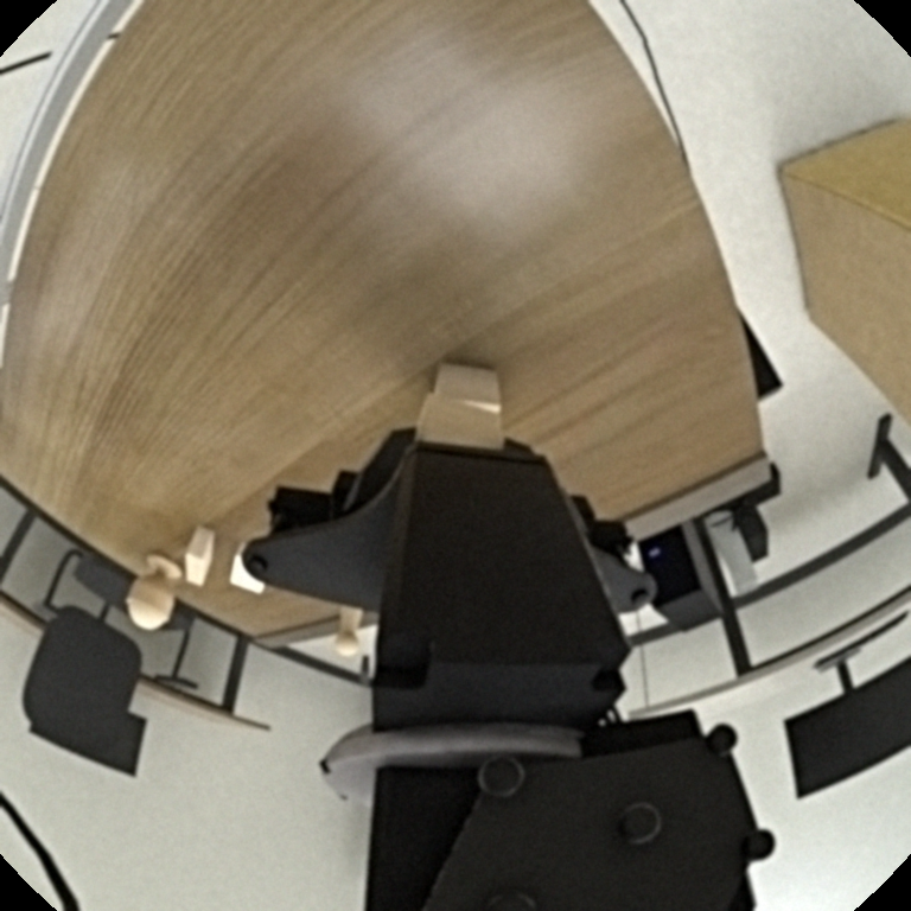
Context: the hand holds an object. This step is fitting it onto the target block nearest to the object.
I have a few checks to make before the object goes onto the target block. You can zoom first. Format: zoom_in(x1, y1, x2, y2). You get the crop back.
zoom_in(320, 280, 530, 490)
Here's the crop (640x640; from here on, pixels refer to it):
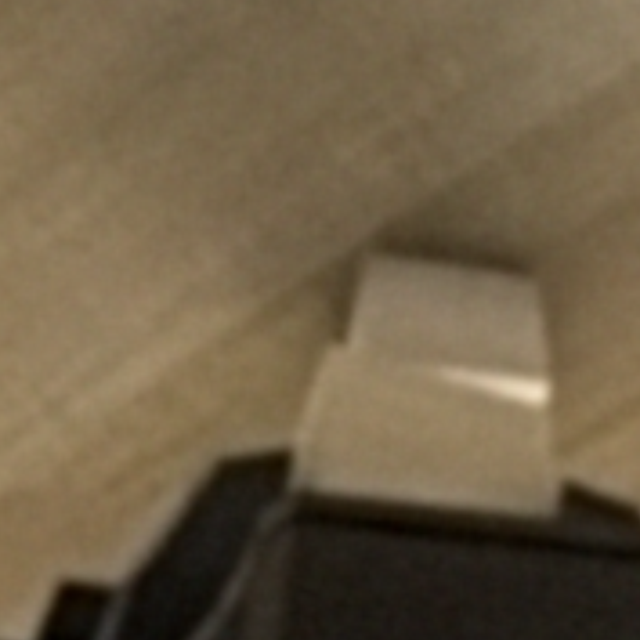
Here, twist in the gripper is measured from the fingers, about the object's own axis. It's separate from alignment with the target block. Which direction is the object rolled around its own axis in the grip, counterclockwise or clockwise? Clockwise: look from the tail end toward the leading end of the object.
Clockwise
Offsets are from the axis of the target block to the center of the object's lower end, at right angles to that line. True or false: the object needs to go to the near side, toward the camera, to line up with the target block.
False
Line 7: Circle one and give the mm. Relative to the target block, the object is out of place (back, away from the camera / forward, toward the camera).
Forward, toward the camera, 16.9 mm
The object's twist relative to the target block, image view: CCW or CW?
CW
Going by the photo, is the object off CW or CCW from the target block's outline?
It's off 9.2° CW.
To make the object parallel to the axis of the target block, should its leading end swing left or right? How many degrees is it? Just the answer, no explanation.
Left, 0.6°
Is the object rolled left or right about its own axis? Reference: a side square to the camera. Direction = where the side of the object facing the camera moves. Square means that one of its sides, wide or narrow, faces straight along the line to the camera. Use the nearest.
Right
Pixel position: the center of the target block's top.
(436, 444)
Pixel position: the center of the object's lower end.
(404, 455)
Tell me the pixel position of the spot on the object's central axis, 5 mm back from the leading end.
(403, 481)
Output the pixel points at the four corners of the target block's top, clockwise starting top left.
(355, 356), (550, 384), (509, 522), (331, 499)
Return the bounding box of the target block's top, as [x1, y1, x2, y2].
[331, 356, 550, 522]
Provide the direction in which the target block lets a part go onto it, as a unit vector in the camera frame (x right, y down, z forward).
[0.01, -0.71, 0.71]
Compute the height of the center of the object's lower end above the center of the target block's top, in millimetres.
21.9 mm
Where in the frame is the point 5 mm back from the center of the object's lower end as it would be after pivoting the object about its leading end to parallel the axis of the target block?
(404, 482)
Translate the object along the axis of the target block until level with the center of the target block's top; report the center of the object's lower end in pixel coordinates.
(407, 352)
